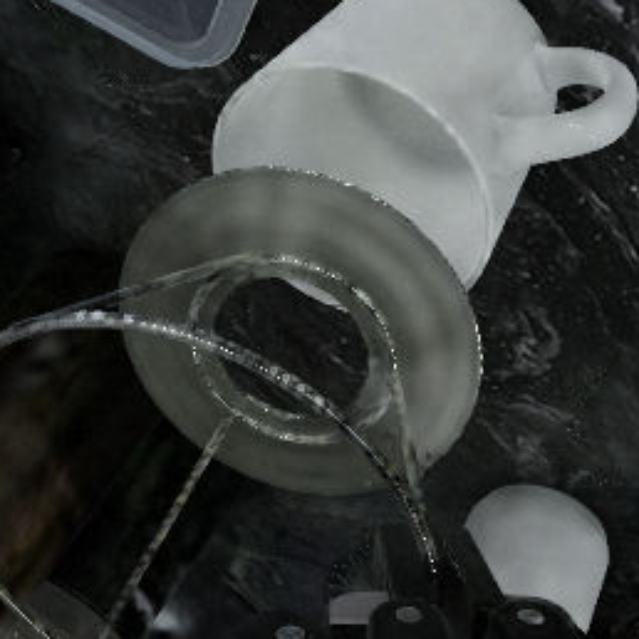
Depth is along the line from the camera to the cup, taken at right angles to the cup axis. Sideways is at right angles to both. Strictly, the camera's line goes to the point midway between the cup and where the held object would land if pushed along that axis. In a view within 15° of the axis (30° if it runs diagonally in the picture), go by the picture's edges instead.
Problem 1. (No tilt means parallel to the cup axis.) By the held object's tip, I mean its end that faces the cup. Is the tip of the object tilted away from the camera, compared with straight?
Yes
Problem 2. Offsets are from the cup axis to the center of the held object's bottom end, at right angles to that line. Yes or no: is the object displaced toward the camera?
No
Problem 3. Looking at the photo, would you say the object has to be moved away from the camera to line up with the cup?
No
